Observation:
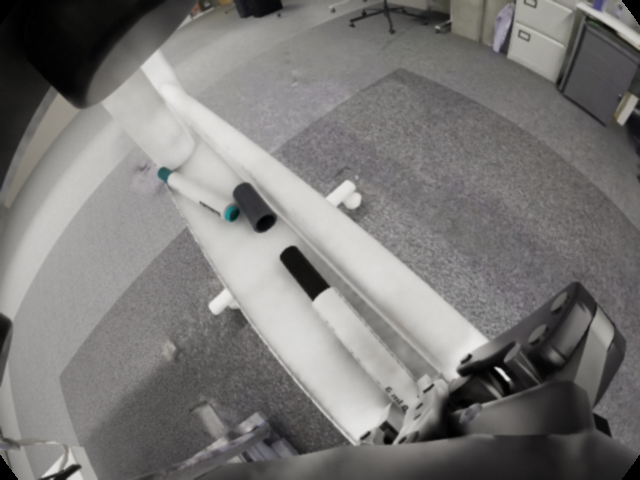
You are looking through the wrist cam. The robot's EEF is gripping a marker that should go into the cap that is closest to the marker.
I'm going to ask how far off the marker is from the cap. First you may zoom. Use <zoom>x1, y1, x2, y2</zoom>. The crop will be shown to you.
<zoom>230, 170, 370, 310</zoom>
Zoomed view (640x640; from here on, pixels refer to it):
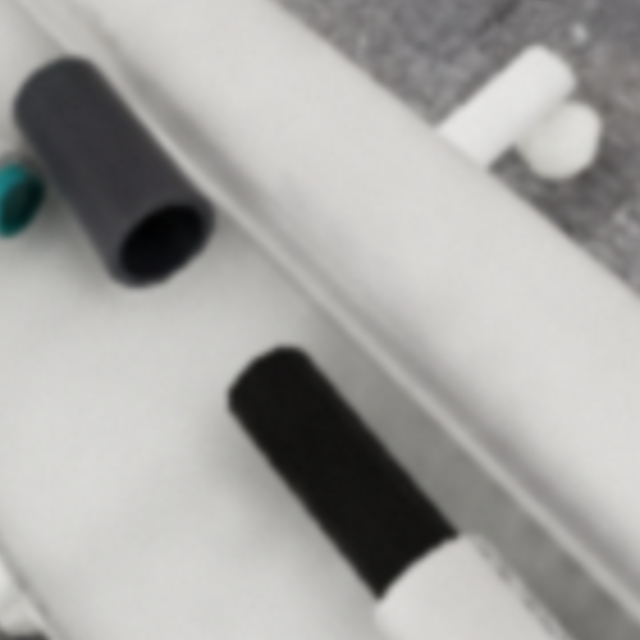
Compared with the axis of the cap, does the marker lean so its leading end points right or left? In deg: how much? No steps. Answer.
left, 1°
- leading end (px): [266, 380]
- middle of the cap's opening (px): [161, 240]
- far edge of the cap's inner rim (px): [177, 263]
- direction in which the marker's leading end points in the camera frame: [-0.60, -0.65, 0.46]
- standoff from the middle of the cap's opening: 32.8 mm
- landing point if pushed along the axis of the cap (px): [157, 234]
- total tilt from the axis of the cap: 1°
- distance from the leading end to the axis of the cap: 1.7 mm
